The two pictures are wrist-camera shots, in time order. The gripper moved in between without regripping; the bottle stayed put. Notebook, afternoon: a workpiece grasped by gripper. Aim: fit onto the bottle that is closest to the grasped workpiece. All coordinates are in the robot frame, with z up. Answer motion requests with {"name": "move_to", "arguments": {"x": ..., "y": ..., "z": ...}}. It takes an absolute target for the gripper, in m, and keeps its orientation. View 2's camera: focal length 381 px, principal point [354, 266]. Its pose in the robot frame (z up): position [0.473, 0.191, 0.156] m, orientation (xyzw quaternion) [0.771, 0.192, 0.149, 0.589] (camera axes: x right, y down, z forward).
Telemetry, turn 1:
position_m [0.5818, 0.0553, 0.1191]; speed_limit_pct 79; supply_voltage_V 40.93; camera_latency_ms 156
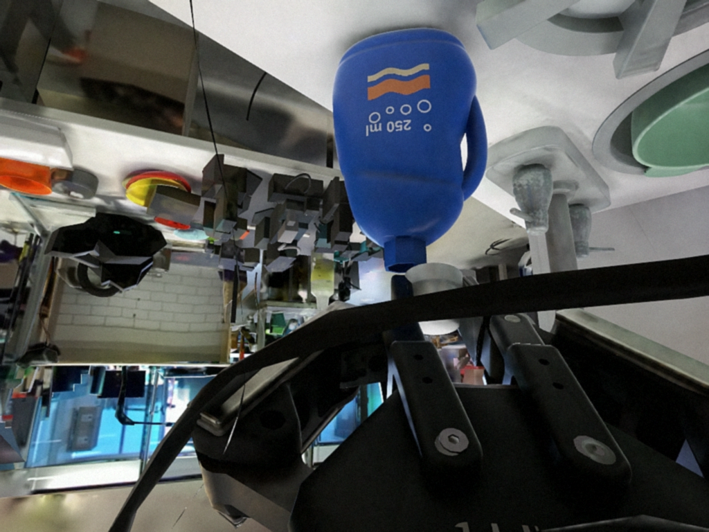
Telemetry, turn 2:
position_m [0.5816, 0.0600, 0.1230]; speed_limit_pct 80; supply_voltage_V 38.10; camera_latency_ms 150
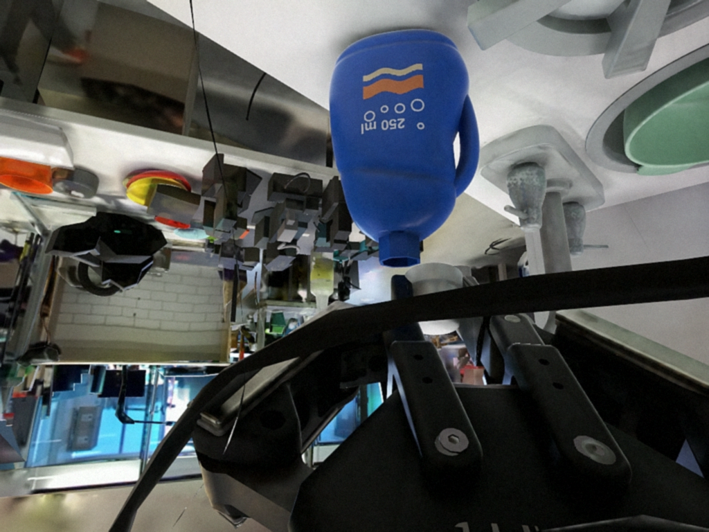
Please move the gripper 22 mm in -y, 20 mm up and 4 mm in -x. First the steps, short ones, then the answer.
Now at [0.5816, 0.0600, 0.1230]
Move by [-0.0040, -0.0220, 0.0200]
x: 0.5816 - 0.0040 = 0.5776
y: 0.0600 - 0.0220 = 0.0380
z: 0.1230 + 0.0200 = 0.1430
Answer: {"name": "move_to", "arguments": {"x": 0.5776, "y": 0.0380, "z": 0.1430}}

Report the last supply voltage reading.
38.10 V

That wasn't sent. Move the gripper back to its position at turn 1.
{"name": "move_to", "arguments": {"x": 0.5818, "y": 0.0553, "z": 0.1191}}
